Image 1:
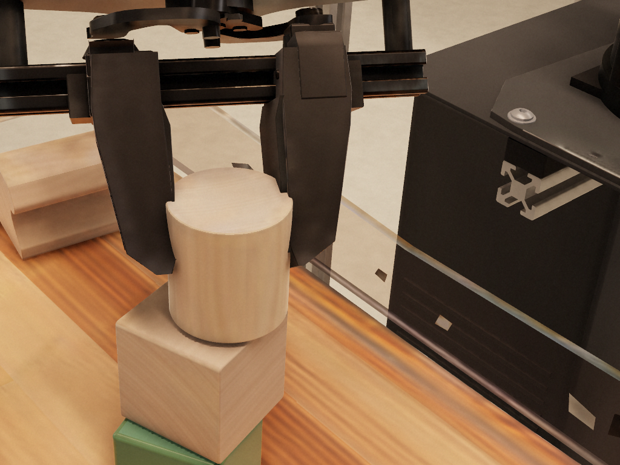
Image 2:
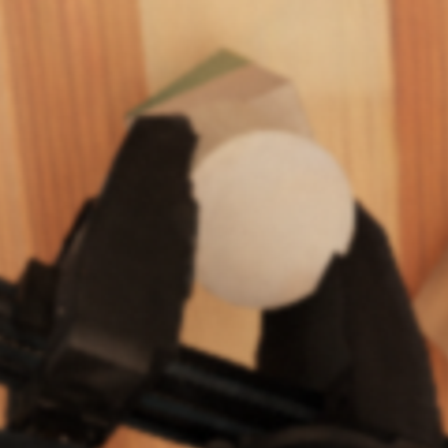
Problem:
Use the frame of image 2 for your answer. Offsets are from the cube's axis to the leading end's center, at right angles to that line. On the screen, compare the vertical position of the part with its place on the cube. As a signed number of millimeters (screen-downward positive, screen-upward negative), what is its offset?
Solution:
-2.3 mm
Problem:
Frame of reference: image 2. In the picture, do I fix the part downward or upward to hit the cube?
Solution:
Fix it downward in the picture.
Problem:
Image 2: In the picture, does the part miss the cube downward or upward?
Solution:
It misses upward in the picture.
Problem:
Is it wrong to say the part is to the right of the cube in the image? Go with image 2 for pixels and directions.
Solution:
Yes
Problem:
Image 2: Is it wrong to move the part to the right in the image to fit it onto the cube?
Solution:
No
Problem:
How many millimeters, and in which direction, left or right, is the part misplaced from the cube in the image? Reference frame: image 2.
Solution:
5.6 mm, left
